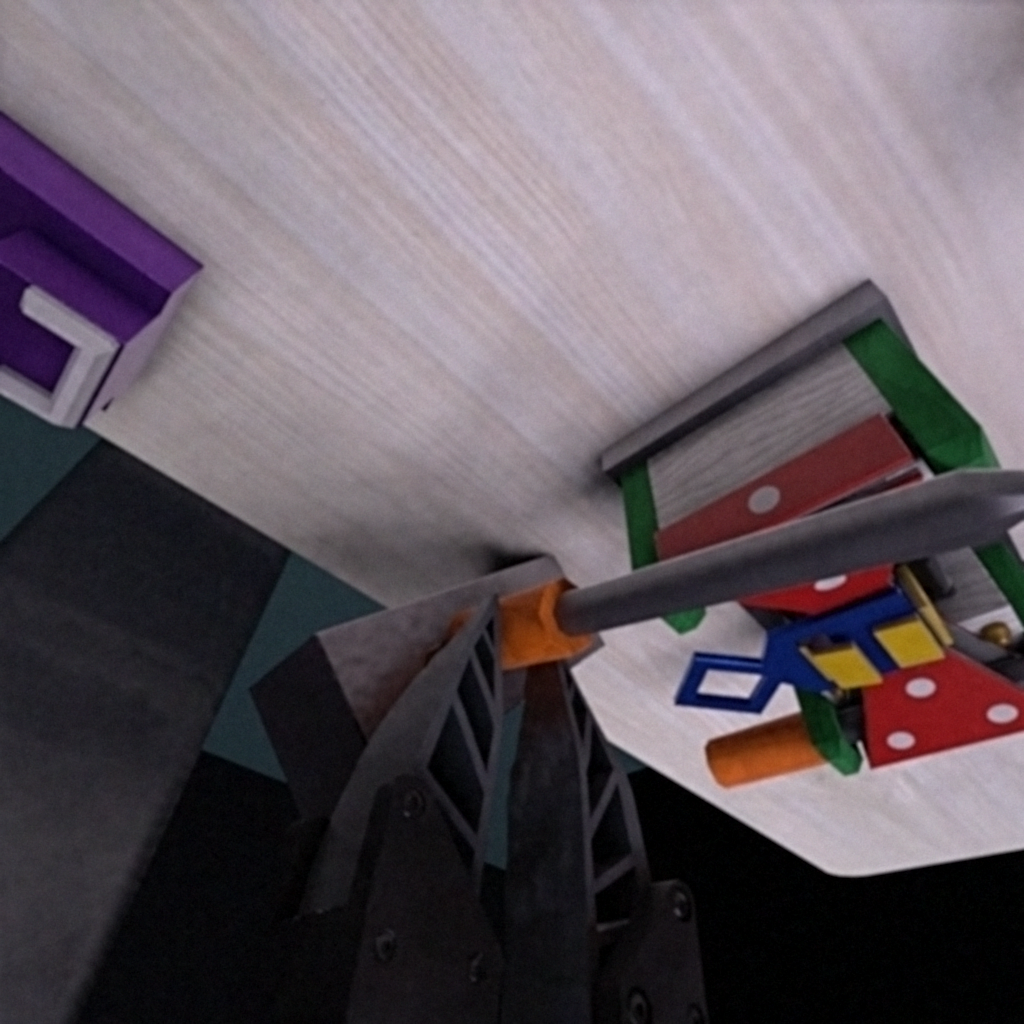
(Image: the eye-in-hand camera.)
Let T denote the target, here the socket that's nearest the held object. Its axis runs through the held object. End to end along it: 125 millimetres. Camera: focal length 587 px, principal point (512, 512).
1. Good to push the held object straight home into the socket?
No. Tilt the held object's rear end 10° up in the image and 12° away from the camera, pivoting on its leading end. Shift the held object 5 mm down in the image and 9 mm toward the camera. Then guide it straight in.

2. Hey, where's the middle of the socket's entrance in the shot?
(451, 675)

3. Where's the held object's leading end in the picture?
(471, 641)

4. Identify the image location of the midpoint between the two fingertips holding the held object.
(517, 614)

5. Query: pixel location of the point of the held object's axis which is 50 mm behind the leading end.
(604, 605)

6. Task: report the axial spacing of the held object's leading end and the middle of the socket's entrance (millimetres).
4 mm

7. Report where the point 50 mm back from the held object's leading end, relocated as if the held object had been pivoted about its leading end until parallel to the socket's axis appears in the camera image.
(607, 556)

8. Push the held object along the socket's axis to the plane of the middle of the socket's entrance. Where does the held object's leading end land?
(462, 647)

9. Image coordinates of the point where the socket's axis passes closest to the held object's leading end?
(461, 670)

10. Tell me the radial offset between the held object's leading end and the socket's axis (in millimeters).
10 mm
